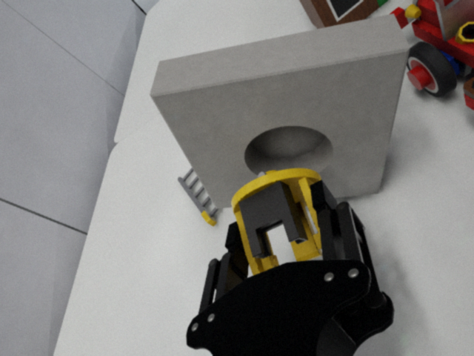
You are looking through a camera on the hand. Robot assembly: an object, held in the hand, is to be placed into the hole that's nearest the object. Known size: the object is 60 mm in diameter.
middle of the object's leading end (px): [269, 174]
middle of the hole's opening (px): [288, 157]
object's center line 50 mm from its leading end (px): [293, 245]
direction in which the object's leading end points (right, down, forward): [-0.23, -0.85, 0.47]
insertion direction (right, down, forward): [0.03, -0.82, 0.58]

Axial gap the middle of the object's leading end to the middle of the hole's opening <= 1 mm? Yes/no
no
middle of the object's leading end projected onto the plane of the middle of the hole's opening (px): [269, 155]

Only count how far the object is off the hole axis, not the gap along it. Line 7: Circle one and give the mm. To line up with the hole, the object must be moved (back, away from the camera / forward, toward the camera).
Back, away from the camera, 3.0 mm

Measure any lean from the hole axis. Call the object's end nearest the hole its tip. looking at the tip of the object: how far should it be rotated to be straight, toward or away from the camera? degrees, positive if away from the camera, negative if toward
+8.3°

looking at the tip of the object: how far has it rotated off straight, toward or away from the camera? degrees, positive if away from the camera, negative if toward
-8.3°

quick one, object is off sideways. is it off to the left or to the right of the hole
to the left

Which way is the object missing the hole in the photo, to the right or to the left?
It's missing it to the left.
